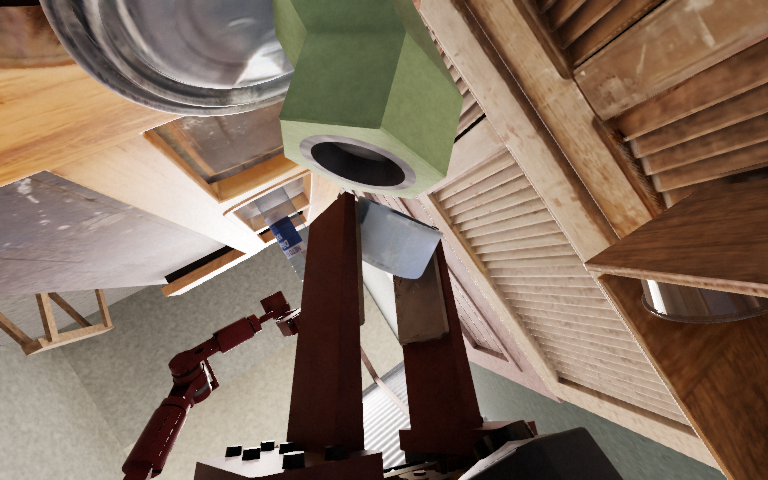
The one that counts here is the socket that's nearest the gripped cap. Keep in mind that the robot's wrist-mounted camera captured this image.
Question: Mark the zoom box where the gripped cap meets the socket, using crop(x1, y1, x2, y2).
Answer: crop(300, 40, 630, 370)
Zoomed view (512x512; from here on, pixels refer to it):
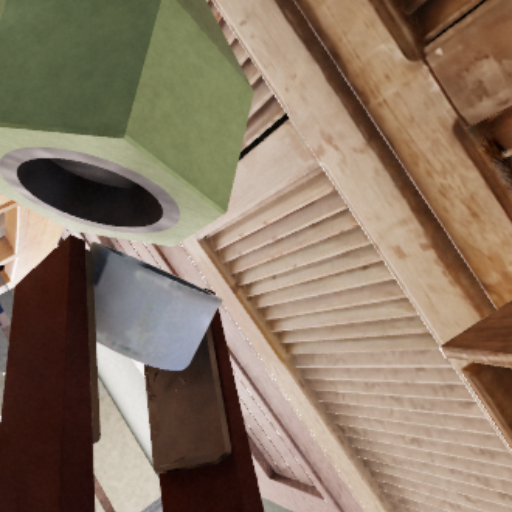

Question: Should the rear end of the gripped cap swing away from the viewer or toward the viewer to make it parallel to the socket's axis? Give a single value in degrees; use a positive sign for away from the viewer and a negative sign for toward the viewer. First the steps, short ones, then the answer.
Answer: If it were straight, the gripped cap would be seen about 75° from end-on
It's seen about 92° from end-on
Its rear end leans 92 - 75 = 17° away from the viewer, so its leading end points toward the viewer
So: -17

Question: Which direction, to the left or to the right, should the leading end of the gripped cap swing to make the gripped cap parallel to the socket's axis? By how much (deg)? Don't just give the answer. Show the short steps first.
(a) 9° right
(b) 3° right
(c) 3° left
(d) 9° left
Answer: Leading end at x=157, y=270
10 mm back along its center line: x=139, y=311
If it were straight, that would be at x=146, y=314
The difference has a component of 7.1 px to the left
At about 4.56 px/mm, that's 7.1 / 4.56 = 1.6 mm
Its rear end leans asin(1.6 / 10) = 9° that way, so its leading end points to the right
So: d

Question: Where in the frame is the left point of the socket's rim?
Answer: x=17, y=177

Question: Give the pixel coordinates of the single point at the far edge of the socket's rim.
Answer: x=89, y=221

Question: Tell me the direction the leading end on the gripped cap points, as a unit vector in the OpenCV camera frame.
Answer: [0.40, -0.90, -0.14]

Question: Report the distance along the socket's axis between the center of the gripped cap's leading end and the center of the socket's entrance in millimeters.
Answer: 11.8 mm

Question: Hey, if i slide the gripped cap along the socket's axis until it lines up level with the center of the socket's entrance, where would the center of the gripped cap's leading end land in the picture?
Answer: x=170, y=220

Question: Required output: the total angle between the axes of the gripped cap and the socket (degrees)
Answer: 20
